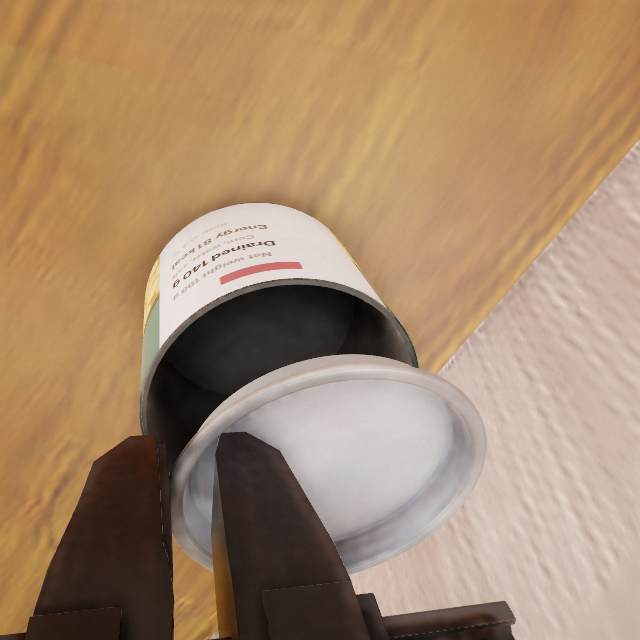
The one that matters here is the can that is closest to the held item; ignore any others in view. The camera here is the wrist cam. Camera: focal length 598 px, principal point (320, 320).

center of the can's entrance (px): (286, 407)
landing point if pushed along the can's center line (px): (310, 421)
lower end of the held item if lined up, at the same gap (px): (298, 446)

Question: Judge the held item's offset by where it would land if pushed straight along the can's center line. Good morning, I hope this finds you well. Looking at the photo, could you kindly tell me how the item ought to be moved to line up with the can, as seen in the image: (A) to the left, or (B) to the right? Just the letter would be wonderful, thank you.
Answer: A

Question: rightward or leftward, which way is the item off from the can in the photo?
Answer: rightward
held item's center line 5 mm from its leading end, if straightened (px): (330, 475)
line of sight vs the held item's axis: 51°
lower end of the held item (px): (324, 459)

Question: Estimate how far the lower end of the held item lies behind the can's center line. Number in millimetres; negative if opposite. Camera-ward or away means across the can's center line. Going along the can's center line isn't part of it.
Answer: 6

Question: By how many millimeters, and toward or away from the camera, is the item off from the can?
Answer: 6 mm away from the camera.
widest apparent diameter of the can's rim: 272 px
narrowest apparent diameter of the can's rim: 218 px
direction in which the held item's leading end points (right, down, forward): [-0.22, -0.59, 0.78]
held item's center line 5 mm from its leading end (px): (329, 478)

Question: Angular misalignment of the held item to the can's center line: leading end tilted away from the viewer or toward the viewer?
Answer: toward
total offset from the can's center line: 7 mm
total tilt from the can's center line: 8°
